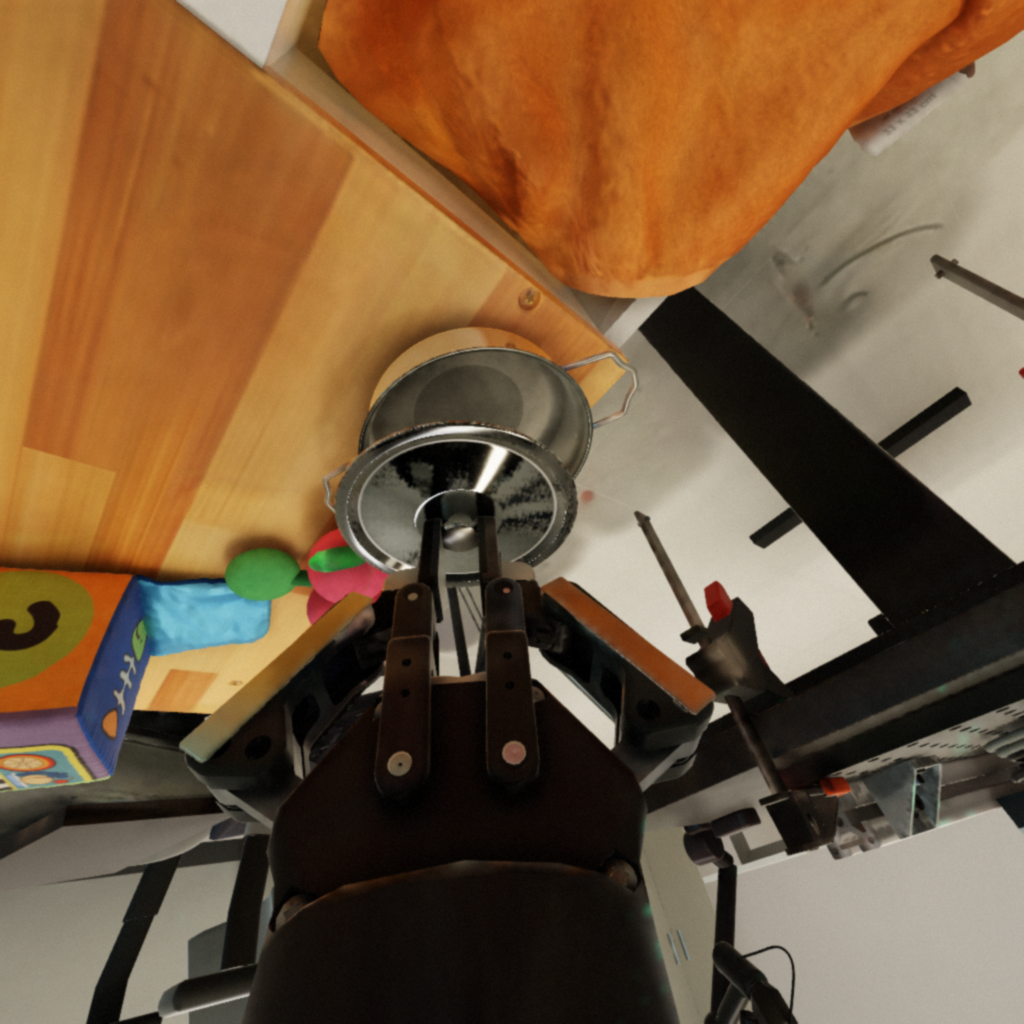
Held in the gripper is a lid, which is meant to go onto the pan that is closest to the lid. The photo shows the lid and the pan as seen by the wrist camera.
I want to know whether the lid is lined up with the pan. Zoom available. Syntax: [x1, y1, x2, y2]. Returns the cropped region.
[240, 200, 700, 660]
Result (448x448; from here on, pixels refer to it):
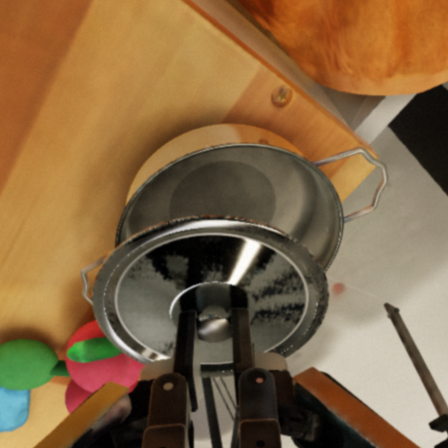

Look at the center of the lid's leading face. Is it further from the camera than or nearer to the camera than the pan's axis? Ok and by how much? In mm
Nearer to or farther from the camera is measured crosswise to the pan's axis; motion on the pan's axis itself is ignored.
13.3 mm further

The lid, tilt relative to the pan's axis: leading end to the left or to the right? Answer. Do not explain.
right

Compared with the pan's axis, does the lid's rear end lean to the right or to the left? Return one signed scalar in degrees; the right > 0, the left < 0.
-7

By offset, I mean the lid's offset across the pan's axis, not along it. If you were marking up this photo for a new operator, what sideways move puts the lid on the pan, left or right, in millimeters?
Right, 14.4 mm

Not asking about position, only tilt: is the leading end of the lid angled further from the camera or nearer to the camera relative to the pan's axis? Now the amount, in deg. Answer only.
1° further

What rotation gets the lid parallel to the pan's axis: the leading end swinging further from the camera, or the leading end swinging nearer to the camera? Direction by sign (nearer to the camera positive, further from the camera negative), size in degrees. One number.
1

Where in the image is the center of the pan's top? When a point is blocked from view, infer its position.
(234, 249)

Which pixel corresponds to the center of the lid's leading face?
(213, 306)

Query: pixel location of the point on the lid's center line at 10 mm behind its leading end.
(214, 324)

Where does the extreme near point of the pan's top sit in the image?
(214, 145)

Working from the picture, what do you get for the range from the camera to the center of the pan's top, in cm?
20.6 cm

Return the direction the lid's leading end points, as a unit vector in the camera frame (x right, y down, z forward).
[-0.09, -0.73, 0.68]

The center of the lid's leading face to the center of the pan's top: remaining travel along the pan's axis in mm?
17.9 mm

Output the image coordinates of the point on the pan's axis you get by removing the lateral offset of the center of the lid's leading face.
(242, 277)
